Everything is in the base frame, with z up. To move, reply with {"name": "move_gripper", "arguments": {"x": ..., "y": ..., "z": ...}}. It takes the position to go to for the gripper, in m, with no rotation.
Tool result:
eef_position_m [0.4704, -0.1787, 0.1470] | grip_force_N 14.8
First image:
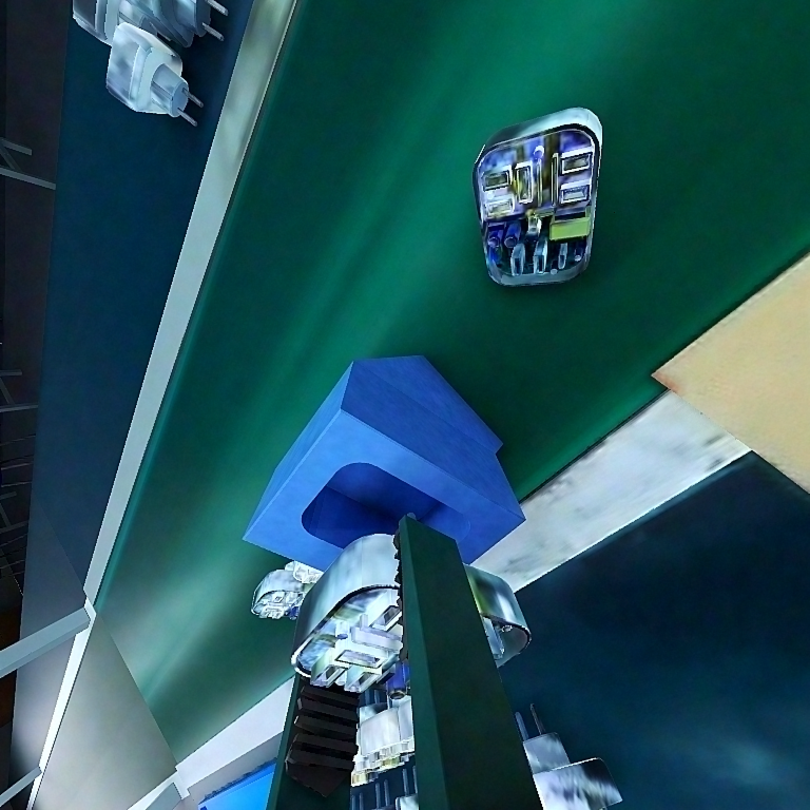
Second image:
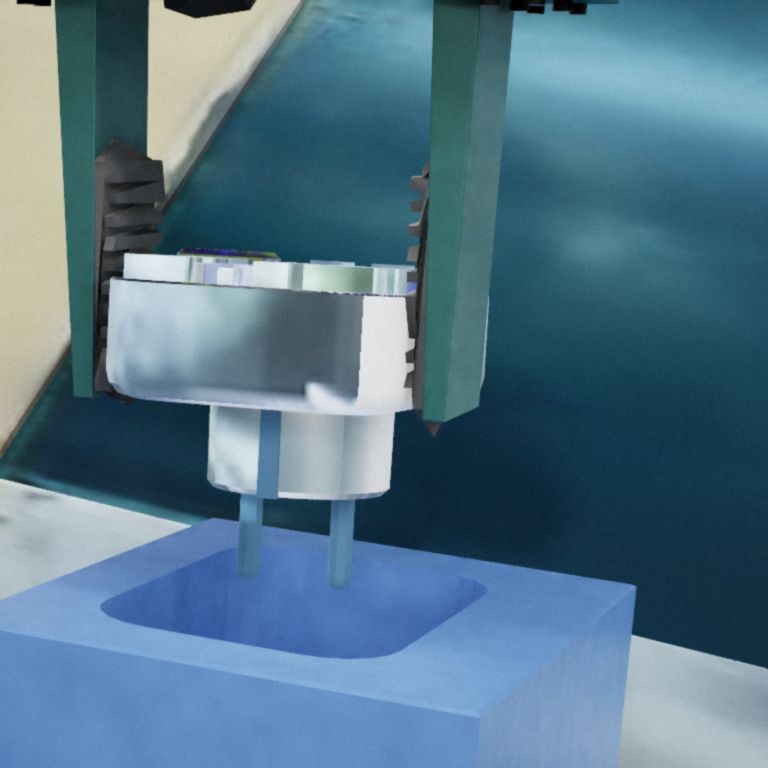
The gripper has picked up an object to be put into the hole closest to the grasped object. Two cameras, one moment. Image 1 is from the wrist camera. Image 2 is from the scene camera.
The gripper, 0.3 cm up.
{"name": "move_gripper", "arguments": {"x": 0.4704, "y": -0.1787, "z": 0.1500}}
